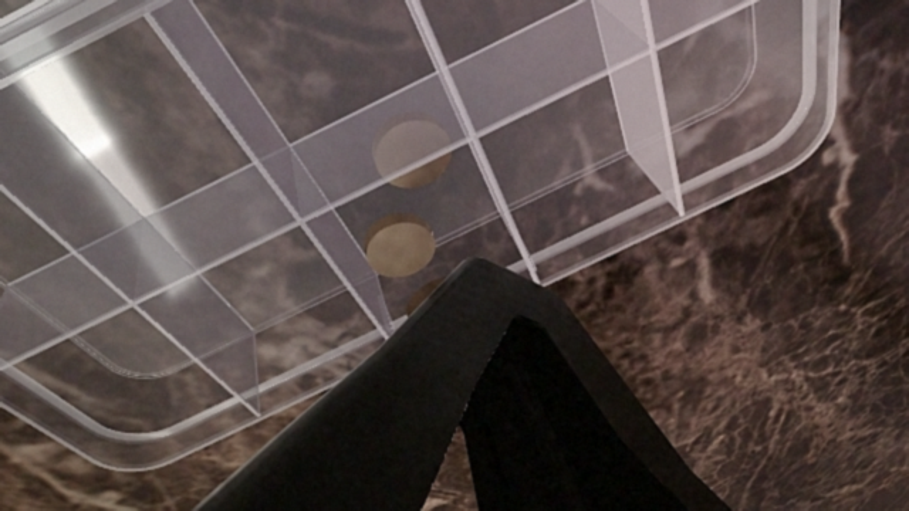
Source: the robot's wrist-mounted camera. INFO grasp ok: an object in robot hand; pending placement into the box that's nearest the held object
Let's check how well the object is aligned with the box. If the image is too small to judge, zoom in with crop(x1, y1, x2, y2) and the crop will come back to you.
crop(220, 60, 670, 510)
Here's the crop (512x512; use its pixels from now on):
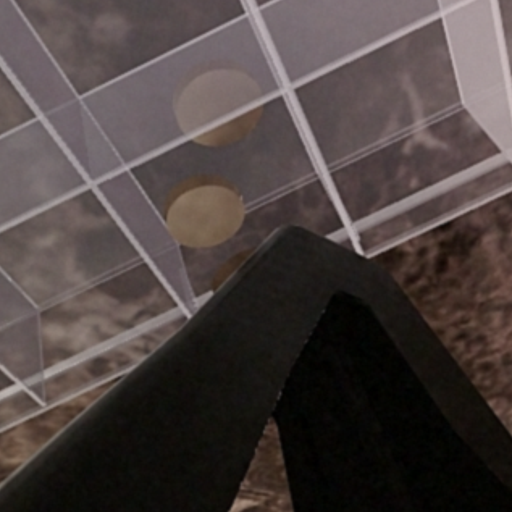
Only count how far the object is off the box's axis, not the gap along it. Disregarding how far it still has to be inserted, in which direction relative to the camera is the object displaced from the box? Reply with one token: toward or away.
away
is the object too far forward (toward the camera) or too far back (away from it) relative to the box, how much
too far back, 6 mm
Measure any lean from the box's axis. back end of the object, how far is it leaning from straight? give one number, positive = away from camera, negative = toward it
+4°
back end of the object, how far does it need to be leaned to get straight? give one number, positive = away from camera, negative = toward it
-4°
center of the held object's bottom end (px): (254, 269)
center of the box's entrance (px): (240, 224)
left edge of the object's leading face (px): (211, 285)
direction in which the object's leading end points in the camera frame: [-0.26, -0.69, 0.68]
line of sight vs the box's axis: 42°
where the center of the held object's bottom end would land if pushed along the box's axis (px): (249, 256)
